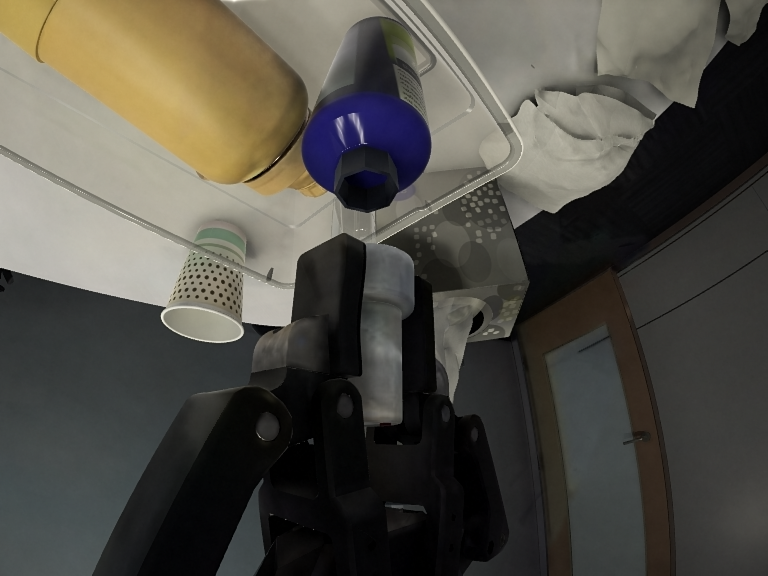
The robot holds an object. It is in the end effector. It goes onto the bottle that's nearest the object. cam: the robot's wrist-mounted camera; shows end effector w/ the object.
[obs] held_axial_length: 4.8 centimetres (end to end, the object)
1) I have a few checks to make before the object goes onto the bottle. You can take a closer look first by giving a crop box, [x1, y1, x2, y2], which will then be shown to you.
[220, 90, 580, 450]
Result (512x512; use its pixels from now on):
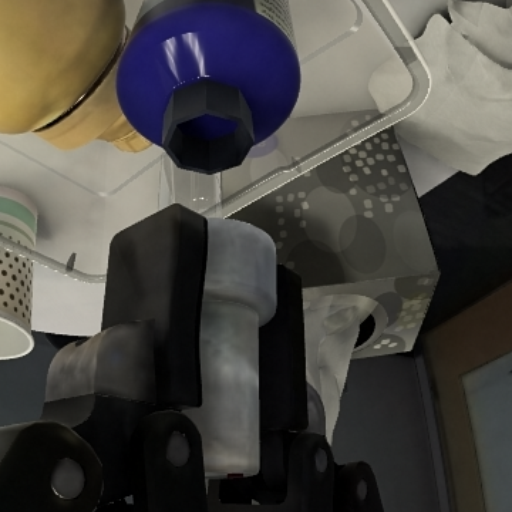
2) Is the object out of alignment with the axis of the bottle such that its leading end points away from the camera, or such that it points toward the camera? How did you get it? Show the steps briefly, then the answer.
If it were straight, the object would be seen about 57° from end-on
It's seen about 60° from end-on
Its rear end leans 60 - 57 = 3° away from the camera, so its leading end points toward the camera
So: Toward
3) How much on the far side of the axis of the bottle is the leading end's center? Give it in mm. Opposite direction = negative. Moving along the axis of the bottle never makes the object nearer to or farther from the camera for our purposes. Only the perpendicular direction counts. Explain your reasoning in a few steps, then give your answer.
Leading end at x=212, y=252, bottle at x=208, y=144
Gap along the axis ≈ 28.6 mm
Pushed straight on, it lands at x=209, y=158
Its miss has a component of 14.2 px away from the camera
Scale that way ≈ 2.81 px/mm
Offset = 14.2 / 2.81 = 5.1 mm
So: 5.1
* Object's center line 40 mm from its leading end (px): x=215, y=436
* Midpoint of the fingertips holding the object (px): x=211, y=252
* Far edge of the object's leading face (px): x=213, y=280
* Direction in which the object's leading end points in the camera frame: [-0.03, -0.90, 0.44]
